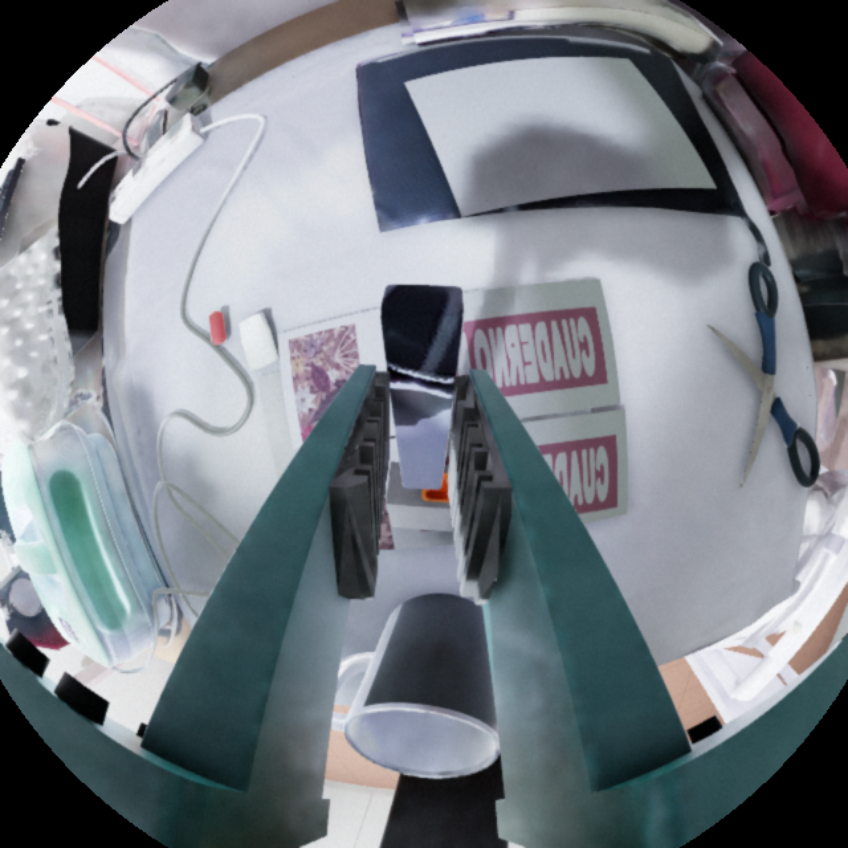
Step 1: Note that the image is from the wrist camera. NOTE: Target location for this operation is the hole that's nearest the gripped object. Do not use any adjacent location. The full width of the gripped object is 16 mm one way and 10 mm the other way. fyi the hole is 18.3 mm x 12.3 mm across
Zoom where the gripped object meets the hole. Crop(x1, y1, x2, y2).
crop(350, 400, 510, 560)
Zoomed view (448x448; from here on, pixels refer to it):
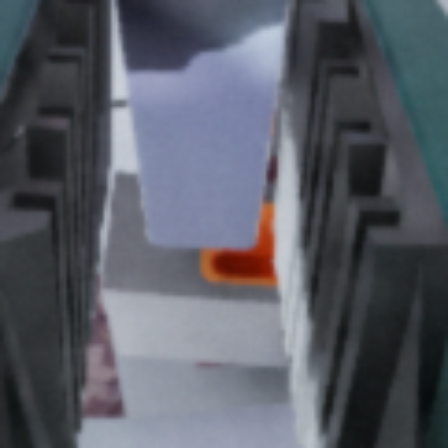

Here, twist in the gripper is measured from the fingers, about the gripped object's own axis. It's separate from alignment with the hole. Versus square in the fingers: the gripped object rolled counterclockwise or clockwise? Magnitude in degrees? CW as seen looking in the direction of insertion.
2° clockwise

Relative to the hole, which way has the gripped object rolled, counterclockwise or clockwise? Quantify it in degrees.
2° counterclockwise

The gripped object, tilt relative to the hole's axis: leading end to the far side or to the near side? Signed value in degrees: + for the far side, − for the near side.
0

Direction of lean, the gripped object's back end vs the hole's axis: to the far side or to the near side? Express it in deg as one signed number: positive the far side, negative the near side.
0

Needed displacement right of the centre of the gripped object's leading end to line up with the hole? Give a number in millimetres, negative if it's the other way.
10.7

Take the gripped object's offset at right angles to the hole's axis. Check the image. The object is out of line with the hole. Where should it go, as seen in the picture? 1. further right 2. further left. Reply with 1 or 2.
1

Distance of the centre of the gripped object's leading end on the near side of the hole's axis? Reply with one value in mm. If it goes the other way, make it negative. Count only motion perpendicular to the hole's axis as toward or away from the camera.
3.5

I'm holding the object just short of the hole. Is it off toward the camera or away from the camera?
It's off toward the camera.

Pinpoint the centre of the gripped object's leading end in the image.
(203, 219)

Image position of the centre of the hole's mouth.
(268, 243)

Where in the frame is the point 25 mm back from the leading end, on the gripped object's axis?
(203, 144)

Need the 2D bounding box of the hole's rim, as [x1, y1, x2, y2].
[210, 205, 324, 282]

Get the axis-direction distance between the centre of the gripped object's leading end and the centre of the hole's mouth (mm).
16.1

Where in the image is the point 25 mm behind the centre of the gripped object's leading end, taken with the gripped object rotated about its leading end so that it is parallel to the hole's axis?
(205, 144)

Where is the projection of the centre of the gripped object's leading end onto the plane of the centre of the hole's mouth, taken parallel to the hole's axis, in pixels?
(201, 255)
